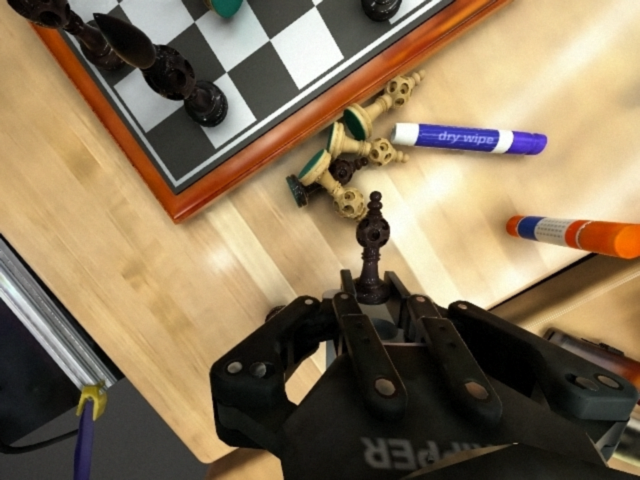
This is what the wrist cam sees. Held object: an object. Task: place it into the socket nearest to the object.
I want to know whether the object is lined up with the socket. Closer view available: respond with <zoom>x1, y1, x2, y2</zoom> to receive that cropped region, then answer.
<zoom>290, 130, 530, 370</zoom>
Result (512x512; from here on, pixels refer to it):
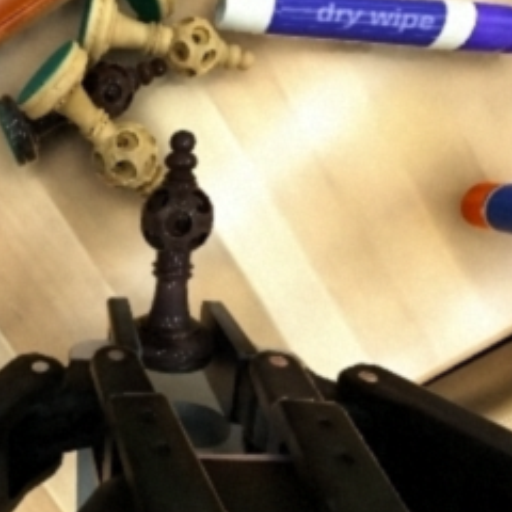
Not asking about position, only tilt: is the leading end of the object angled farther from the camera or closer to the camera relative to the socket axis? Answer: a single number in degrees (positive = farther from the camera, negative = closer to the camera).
3
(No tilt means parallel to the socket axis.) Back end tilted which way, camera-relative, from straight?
Toward the camera.
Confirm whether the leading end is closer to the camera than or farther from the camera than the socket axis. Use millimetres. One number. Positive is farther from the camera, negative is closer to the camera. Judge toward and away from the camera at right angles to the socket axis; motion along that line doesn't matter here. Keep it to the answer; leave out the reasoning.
-6.6
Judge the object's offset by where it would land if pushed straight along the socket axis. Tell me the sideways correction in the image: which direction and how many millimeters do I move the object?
Right, 6.8 mm
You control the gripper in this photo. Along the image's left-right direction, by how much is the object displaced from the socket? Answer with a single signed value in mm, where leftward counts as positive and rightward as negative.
+6.8 mm
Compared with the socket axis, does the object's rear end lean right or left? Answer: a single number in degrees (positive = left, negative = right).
-1
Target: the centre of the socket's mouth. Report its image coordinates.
(185, 422)
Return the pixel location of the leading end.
(166, 353)
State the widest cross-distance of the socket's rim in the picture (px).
92
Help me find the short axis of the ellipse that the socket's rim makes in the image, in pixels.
45
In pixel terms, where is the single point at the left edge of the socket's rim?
(140, 416)
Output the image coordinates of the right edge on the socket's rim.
(232, 428)
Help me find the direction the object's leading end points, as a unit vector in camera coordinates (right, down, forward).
[-0.01, 0.98, 0.21]
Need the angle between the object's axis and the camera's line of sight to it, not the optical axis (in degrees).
65
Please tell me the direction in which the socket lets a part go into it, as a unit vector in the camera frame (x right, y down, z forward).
[0.00, 0.99, 0.17]
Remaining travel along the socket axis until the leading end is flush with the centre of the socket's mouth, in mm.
26.5 mm
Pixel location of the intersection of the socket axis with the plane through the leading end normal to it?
(189, 347)
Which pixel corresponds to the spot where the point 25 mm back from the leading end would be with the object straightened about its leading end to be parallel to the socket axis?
(169, 276)
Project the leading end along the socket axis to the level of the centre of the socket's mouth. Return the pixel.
(163, 430)
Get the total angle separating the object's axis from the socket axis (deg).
3
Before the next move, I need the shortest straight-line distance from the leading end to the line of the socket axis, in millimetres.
9.5
